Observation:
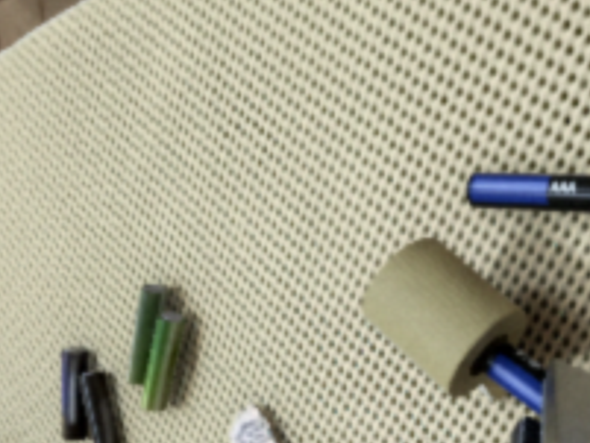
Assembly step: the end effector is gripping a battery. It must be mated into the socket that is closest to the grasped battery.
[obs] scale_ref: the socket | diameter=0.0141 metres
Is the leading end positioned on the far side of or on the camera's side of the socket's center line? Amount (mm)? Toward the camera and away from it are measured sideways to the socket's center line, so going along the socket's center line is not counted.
Unclear from this view: somewhere between 7.0 mm to the camera's side and 4.0 mm to the far side. I'd look again from closer, or from another side.
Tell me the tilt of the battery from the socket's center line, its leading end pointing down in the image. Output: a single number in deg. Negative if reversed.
4
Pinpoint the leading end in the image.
x=495, y=357
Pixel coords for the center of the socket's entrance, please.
x=489, y=355
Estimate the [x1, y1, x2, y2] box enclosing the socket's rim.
[469, 333, 508, 376]
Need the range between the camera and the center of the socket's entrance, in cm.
18.2 cm
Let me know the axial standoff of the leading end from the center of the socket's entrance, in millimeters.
1.6
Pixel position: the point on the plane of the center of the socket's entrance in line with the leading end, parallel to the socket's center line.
x=491, y=353
